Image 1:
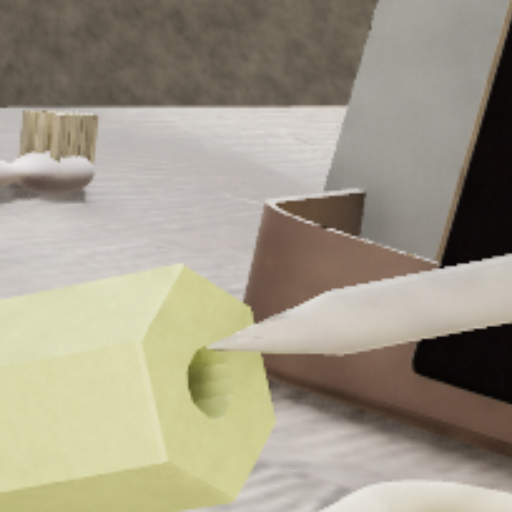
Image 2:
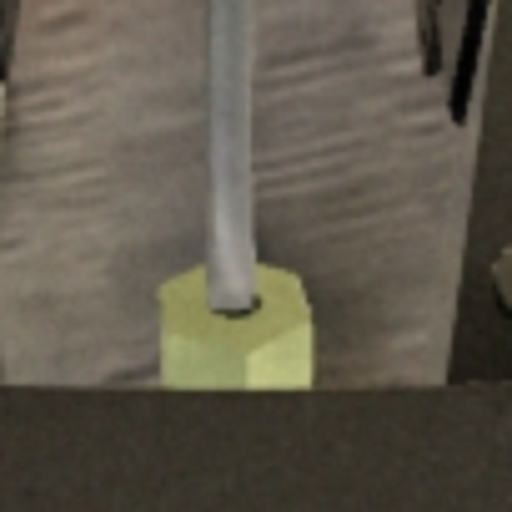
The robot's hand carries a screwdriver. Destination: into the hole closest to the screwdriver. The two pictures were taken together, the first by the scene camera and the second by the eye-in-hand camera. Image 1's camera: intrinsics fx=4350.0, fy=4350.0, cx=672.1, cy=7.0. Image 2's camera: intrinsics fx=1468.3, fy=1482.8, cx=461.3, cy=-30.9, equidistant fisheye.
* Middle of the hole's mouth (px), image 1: x=210, y=382
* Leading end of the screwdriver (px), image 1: x=222, y=345
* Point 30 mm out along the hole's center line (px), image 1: x=497, y=328
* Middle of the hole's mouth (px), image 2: x=234, y=303
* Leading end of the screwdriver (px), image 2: x=230, y=308
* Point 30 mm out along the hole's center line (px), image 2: x=234, y=104
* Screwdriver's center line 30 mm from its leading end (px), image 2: x=228, y=107
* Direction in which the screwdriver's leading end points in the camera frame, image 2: [-0.07, 0.91, 0.41]
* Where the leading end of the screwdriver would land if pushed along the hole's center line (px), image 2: x=230, y=317
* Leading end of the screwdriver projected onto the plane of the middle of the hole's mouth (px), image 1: x=208, y=347
